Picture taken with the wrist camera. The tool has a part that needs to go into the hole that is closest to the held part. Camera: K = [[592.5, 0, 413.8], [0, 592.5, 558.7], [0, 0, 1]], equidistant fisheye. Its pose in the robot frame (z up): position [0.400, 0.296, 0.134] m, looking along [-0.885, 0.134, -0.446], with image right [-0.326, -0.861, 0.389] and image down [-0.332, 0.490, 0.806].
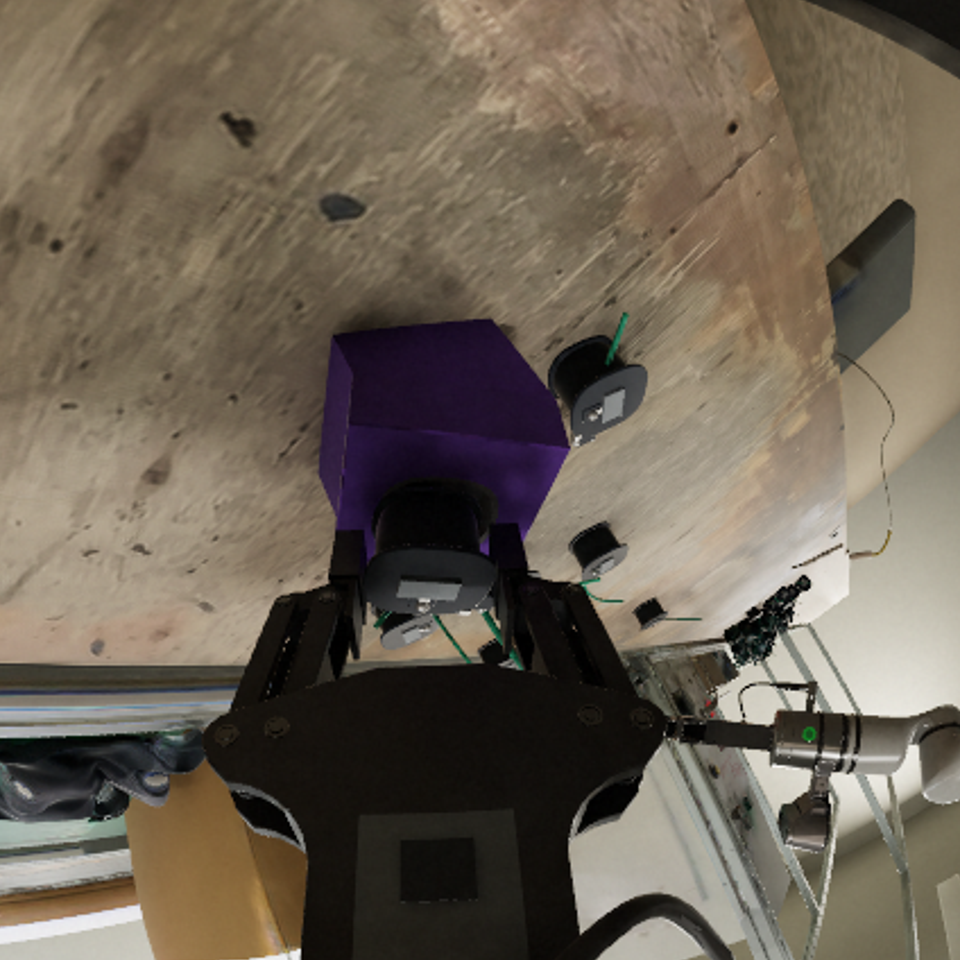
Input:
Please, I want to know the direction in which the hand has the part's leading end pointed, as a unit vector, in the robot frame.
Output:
[-0.19, -0.33, -0.93]

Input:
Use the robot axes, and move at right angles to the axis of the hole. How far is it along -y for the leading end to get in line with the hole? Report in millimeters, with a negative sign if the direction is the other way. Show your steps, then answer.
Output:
Move right ≈ 3.2 mm, along [-0.28, -0.89, 0.36]
Move farther from the camera ≈ 2.0 mm, along [-0.93, 0.34, 0.12]
y: 3.2 × -0.89 + 2.0 × 0.34 = -2.2 mm
Final answer: 2.2

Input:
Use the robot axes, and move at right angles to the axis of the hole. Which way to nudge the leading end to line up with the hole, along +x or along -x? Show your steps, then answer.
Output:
Move right ≈ 3.2 mm, along [-0.28, -0.89, 0.36]
Move farther from the camera ≈ 2.0 mm, along [-0.93, 0.34, 0.12]
x: 3.2 × -0.28 + 2.0 × -0.93 = -2.8 mm
Final answer: -x

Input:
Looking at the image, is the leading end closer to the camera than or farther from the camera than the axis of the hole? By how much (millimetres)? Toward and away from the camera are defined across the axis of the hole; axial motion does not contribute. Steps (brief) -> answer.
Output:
Leading end at [426, 520], hole at [436, 518]
Gap along the axis ≈ 2.1 mm
Pushed straight in, it lands at [425, 514]
Its miss has a component of 4.4 px closer to the camera
Scale that way ≈ 2.17 px/mm
Offset = 4.4 / 2.17 = 2.0 mm
Final answer: closer, 2.0 mm

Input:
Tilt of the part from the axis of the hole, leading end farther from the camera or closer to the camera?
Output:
closer

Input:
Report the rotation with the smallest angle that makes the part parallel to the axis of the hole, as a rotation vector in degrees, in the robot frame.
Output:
[1, 3, -1]

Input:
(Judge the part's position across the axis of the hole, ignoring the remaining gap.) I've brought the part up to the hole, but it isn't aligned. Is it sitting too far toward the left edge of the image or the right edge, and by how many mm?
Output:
The left edge, 3.2 mm

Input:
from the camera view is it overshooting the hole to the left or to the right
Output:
to the left

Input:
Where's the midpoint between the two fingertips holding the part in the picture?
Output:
[427, 555]

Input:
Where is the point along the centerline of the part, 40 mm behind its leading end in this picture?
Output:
[430, 648]

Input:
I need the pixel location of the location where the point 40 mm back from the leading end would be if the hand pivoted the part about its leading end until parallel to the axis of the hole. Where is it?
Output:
[431, 644]

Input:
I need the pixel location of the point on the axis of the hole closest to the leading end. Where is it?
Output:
[437, 524]
